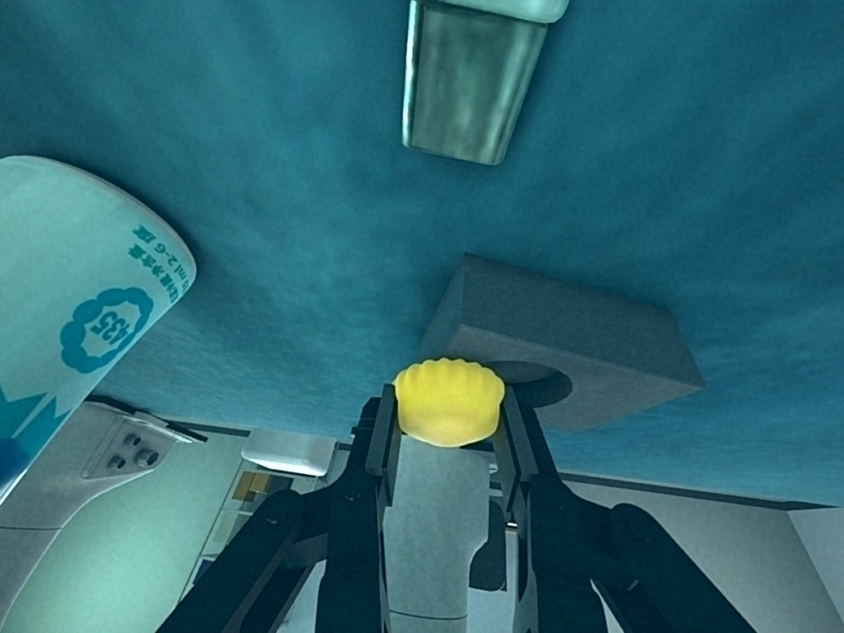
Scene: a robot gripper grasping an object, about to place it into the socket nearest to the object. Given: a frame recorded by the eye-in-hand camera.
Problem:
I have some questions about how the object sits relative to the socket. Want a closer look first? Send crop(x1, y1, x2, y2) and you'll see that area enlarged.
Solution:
crop(290, 250, 650, 610)
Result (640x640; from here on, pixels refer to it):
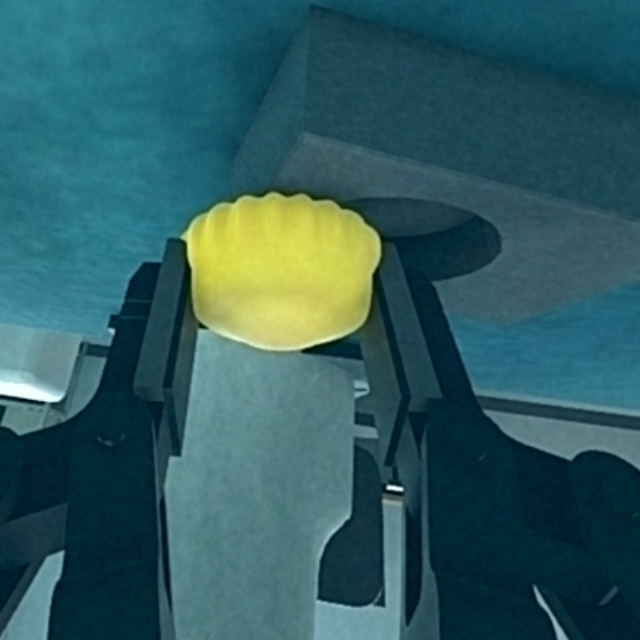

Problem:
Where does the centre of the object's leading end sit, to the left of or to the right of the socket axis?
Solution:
left

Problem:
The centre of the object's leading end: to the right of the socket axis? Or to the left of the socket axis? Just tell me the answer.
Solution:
left

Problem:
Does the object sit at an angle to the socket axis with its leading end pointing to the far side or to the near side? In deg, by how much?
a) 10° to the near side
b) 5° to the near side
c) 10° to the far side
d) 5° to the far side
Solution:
d

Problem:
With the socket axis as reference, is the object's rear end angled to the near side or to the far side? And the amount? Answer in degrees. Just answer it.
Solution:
5° to the near side

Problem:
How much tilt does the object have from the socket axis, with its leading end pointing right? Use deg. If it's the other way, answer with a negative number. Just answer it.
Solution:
-6

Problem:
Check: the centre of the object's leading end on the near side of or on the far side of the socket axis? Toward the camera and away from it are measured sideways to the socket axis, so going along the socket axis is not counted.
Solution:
near side

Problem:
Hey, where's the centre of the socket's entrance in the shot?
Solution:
(388, 246)

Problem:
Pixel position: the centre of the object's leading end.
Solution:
(278, 241)

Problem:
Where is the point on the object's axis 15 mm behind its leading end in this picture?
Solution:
(279, 303)

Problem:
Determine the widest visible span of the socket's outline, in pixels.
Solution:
216

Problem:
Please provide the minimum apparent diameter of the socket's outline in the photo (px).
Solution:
87

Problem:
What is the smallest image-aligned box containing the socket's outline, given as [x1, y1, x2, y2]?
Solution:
[286, 196, 502, 283]

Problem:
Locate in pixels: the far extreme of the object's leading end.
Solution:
(285, 282)

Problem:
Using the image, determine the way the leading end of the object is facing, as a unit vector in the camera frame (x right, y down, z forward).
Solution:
[0.05, -0.74, 0.67]

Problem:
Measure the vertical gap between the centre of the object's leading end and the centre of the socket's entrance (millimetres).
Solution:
2.7

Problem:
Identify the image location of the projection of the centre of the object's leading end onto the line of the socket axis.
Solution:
(389, 257)

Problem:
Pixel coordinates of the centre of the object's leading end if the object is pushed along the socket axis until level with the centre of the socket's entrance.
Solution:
(279, 231)

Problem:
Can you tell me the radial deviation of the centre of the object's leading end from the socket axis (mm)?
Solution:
26.2
